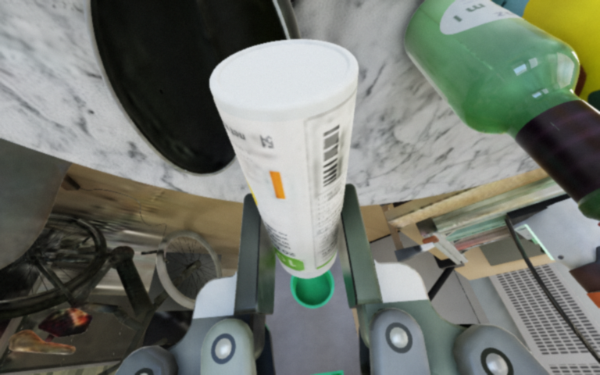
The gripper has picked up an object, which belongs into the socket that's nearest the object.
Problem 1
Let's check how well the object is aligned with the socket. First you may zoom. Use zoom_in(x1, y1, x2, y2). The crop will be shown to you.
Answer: zoom_in(90, 0, 450, 360)
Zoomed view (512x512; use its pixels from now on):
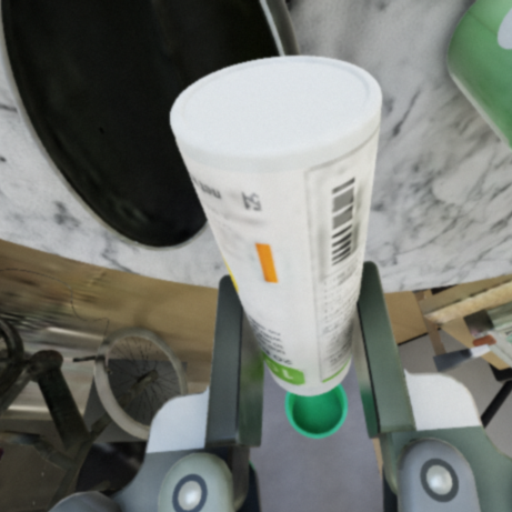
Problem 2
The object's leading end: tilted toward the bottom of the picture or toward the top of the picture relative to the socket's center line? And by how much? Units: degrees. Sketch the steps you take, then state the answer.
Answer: Leading end at [308, 352]
50 mm back along its center line: [295, 254]
If it were straight, that would be at [296, 266]
The difference has a component of 13.1 px toward the top of the picture
At about 3.9 px/mm, that's 13.1 / 3.9 = 3.4 mm
Its rear end leans asin(3.4 / 50) = 4° that way, so its leading end points toward the bottom of the picture
Answer: 4° down
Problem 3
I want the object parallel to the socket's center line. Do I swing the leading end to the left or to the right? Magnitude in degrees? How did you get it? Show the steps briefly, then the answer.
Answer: Leading end at [308, 352]
50 mm back along its center line: [295, 254]
If it were straight, that would be at [296, 266]
The difference has a component of 1.6 px to the left
At about 4.82 px/mm, that's 1.6 / 4.82 = 0.3 mm
Its rear end leans asin(0.3 / 50) = 0° that way
Answer: 0°
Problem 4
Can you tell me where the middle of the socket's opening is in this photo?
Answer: [316, 402]
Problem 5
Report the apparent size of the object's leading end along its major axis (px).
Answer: 85
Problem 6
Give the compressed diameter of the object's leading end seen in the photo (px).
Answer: 81
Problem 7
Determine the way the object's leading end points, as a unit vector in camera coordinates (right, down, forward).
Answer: [0.08, 0.62, 0.78]
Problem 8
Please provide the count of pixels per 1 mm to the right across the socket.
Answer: 1.8
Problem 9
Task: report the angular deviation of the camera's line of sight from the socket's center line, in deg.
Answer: 12
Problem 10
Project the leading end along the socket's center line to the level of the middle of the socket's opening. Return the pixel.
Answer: [315, 403]
